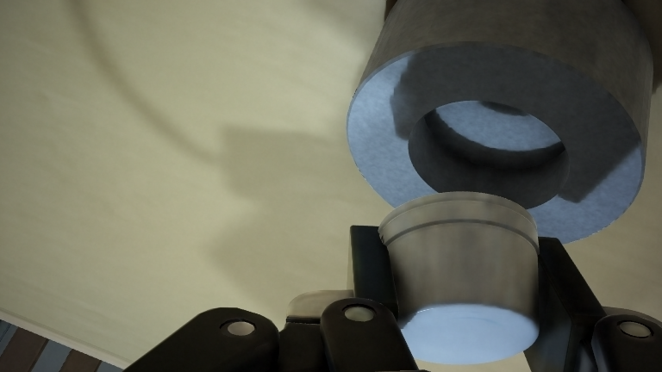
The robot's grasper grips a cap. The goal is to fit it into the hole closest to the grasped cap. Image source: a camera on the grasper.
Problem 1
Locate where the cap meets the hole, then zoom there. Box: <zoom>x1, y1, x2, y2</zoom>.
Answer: <zoom>292, 2, 662, 372</zoom>
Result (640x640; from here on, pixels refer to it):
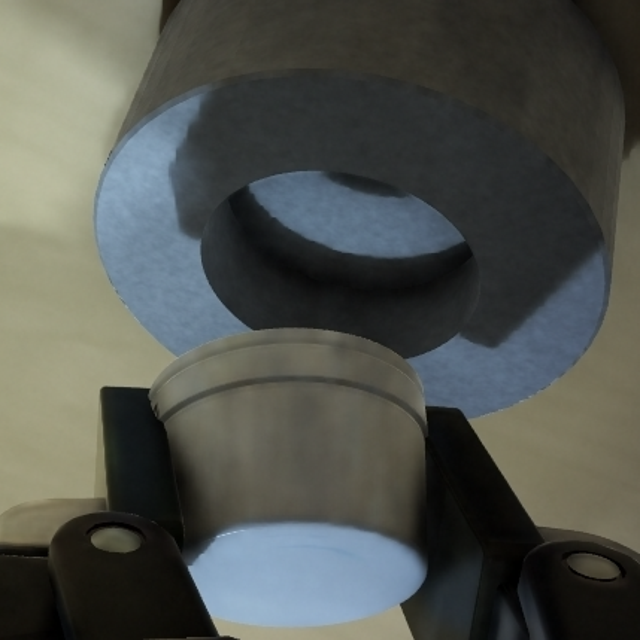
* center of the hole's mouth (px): (335, 273)
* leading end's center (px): (283, 401)
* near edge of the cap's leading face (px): (305, 326)
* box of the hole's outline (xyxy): [201, 171, 480, 363]
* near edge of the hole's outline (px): (362, 176)
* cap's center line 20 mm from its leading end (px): (291, 554)
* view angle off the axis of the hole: 48°
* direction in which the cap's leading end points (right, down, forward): [0.04, -0.83, 0.56]
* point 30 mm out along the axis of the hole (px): (288, 460)
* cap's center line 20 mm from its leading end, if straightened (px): (246, 540)
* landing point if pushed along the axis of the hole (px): (317, 273)
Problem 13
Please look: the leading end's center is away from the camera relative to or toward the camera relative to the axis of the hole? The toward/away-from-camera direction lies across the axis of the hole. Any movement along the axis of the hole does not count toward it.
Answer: away
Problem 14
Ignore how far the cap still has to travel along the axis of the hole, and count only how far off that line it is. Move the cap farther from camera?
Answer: No
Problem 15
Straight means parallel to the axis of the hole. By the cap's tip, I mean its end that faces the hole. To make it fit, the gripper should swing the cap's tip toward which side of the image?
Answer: Right
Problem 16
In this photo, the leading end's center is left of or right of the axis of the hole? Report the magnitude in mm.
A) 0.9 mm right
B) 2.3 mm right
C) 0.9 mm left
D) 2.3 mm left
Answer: D
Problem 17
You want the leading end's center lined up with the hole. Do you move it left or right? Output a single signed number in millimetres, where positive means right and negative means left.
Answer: 2.3
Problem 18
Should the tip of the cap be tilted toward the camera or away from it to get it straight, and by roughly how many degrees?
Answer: Away from the camera, 5°
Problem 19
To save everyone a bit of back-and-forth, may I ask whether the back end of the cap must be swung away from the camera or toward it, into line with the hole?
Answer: Toward
